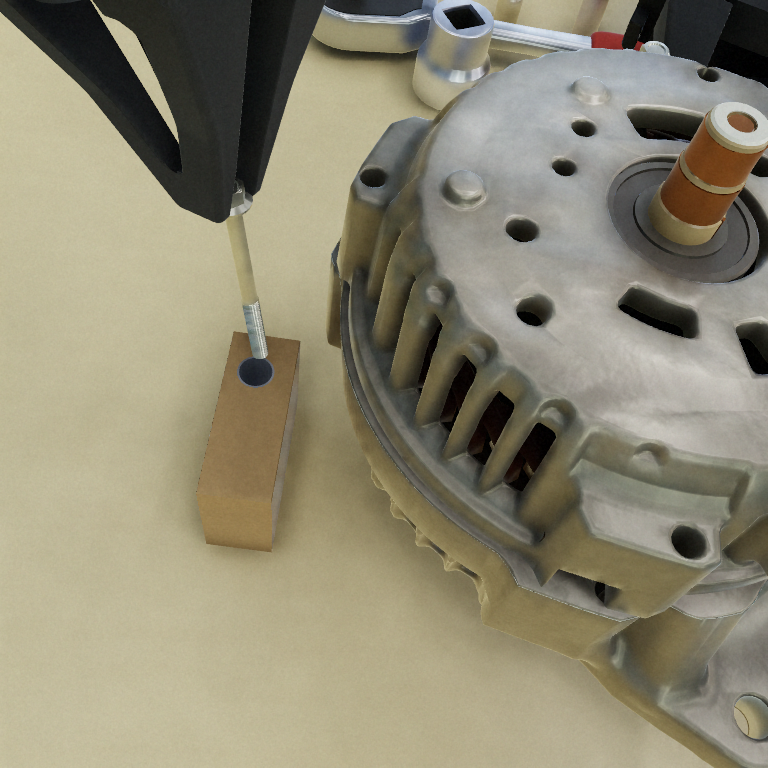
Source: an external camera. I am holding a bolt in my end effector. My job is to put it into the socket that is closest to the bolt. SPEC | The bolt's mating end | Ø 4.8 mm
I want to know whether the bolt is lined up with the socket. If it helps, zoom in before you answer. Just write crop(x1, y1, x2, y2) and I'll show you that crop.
crop(180, 270, 330, 420)
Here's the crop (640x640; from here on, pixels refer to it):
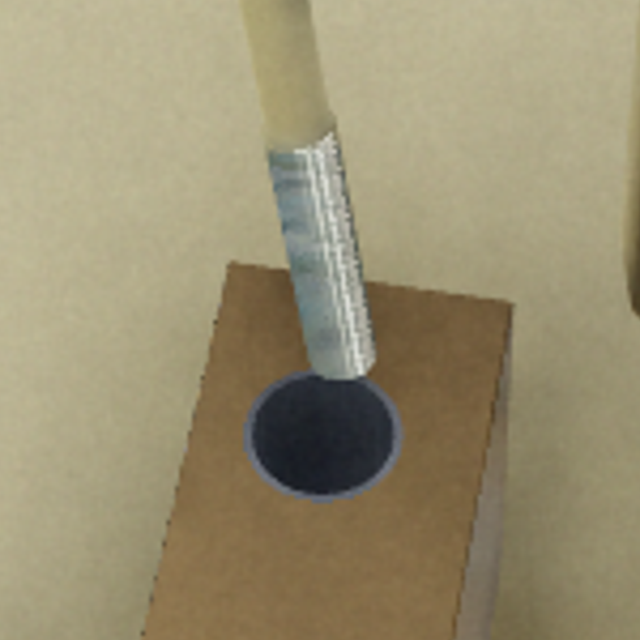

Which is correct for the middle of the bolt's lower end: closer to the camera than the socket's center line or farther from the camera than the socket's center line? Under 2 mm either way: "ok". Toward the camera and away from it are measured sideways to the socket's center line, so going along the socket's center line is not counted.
farther

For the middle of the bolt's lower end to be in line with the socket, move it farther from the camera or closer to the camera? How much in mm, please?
5.2 mm closer

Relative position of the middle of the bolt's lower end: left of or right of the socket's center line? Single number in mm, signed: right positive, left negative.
1.6

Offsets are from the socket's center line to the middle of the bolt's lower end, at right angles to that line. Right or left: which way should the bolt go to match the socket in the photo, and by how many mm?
Left, 1.6 mm

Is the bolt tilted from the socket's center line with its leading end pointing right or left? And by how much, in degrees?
6° right

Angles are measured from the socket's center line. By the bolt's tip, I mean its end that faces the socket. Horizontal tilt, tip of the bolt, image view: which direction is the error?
Right

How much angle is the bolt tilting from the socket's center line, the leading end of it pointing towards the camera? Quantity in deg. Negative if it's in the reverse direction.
6

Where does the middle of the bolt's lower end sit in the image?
[344, 359]

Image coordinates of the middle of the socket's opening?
[323, 434]

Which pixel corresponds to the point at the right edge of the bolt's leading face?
[378, 356]

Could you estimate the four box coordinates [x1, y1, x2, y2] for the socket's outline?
[251, 374, 394, 495]

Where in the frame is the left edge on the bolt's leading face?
[309, 362]

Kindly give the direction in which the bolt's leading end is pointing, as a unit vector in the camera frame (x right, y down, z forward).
[0.00, 0.59, 0.81]

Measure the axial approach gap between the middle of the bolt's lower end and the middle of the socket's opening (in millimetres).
1.4

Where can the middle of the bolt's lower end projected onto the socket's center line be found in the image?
[323, 423]

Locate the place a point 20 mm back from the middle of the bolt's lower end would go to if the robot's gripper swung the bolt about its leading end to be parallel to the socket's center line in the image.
[339, 191]

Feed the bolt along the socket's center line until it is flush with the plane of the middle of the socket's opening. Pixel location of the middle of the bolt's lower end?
[344, 369]
